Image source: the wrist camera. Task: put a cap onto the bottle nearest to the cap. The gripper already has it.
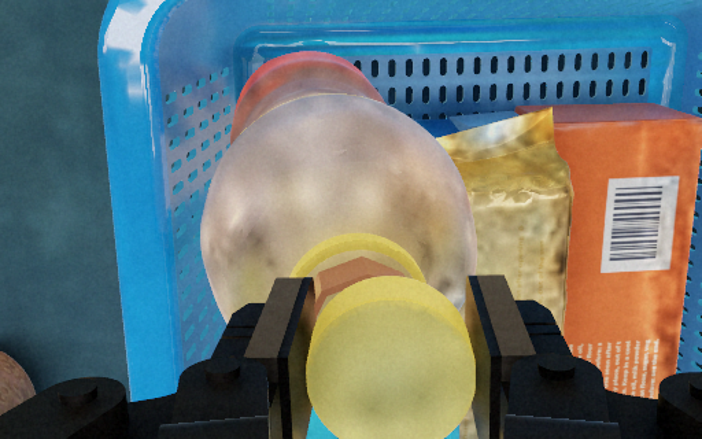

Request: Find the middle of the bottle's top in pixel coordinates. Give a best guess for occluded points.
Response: [364, 333]

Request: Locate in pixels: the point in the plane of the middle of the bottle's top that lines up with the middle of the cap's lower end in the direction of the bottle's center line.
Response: [385, 335]

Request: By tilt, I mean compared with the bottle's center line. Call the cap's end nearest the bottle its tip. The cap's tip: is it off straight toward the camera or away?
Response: Away, by 4°.

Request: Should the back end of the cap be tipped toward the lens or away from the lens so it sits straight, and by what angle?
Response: Away from the lens, 4°

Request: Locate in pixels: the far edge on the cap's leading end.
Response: [409, 417]

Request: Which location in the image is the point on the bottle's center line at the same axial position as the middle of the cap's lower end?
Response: [367, 346]

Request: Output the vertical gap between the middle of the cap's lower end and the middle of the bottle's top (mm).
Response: 5.7 mm

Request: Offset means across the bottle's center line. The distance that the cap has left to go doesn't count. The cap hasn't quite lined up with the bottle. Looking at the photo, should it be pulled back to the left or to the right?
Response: It should be pulled back to the left.

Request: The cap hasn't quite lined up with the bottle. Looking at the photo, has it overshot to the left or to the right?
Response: It has overshot to the right.

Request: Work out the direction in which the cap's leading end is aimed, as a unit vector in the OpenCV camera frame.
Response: [0.03, -0.27, 0.96]

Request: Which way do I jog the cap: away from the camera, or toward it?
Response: toward

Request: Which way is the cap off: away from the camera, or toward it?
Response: away

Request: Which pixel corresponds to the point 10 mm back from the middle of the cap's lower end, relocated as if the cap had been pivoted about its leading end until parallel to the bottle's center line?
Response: [398, 373]

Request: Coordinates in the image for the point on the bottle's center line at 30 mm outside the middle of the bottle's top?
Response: [386, 414]
